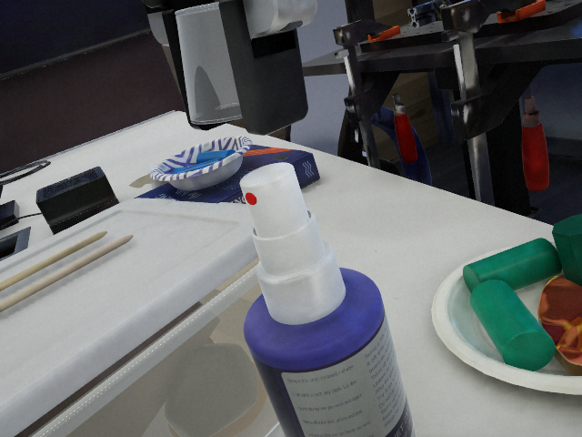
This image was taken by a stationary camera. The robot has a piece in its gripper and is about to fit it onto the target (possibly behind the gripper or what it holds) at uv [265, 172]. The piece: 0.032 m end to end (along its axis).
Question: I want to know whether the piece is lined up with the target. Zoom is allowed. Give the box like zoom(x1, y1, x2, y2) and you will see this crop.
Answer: zoom(80, 0, 340, 260)
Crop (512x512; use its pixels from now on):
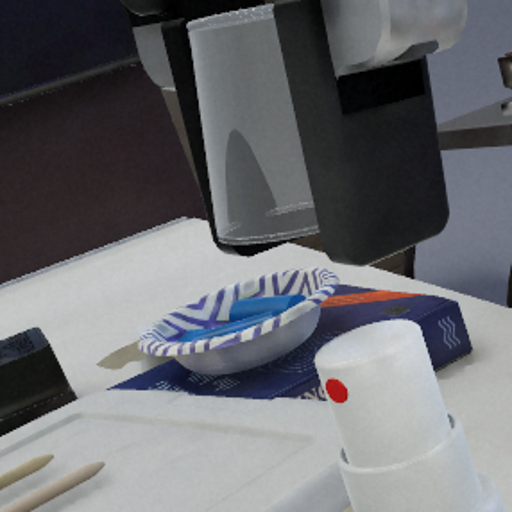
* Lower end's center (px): (297, 222)
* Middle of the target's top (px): (365, 340)
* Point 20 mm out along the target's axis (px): (324, 217)
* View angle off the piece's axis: 80°
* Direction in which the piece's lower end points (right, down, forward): [0.17, 0.90, 0.40]
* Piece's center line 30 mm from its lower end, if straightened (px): (229, 28)
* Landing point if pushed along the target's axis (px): (333, 328)

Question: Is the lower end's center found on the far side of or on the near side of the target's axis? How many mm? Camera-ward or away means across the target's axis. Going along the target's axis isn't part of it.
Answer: Far side, 12 mm

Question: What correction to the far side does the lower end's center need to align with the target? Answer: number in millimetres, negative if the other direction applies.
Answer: -12

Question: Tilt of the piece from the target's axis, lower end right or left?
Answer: Left

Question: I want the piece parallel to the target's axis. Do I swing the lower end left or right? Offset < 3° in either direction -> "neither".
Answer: Right

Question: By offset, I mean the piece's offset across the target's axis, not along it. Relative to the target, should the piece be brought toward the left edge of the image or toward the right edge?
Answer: It should be brought toward the right edge.

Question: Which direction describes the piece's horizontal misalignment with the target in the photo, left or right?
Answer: Left
